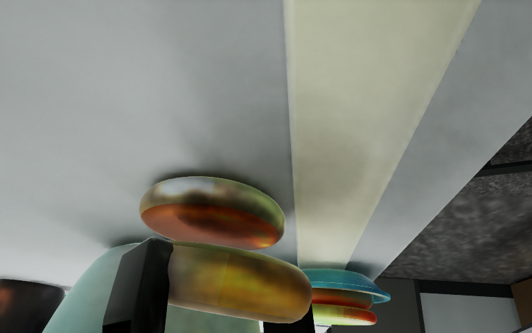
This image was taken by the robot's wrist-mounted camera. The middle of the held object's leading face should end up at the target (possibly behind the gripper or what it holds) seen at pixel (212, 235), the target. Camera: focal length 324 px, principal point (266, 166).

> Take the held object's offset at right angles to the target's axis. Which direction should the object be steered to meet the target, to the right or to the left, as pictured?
It should be steered to the left.
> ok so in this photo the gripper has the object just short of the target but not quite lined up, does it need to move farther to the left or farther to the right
farther to the left
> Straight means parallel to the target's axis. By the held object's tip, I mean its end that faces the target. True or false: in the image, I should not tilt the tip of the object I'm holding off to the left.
False
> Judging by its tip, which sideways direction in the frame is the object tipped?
Right
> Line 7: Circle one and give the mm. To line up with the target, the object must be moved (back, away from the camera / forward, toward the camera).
Back, away from the camera, 24 mm
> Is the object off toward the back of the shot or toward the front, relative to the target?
Toward the front
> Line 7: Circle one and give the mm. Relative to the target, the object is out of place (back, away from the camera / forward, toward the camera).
Forward, toward the camera, 24 mm
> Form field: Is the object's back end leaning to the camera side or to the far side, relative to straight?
The back end leans 7.5° to the far side.
